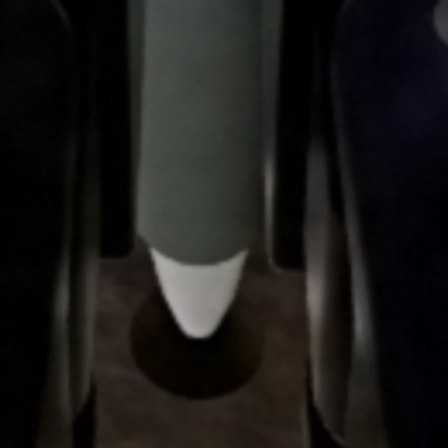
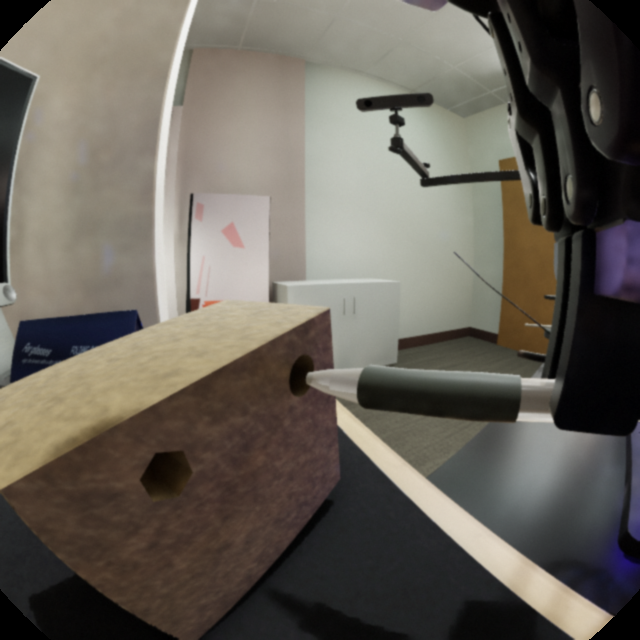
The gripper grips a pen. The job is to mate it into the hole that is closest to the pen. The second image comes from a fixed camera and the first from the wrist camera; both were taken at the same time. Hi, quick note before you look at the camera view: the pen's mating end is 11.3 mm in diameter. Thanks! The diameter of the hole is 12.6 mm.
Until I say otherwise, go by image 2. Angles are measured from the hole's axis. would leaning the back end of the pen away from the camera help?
yes
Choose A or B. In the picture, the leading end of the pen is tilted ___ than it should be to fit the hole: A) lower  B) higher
A
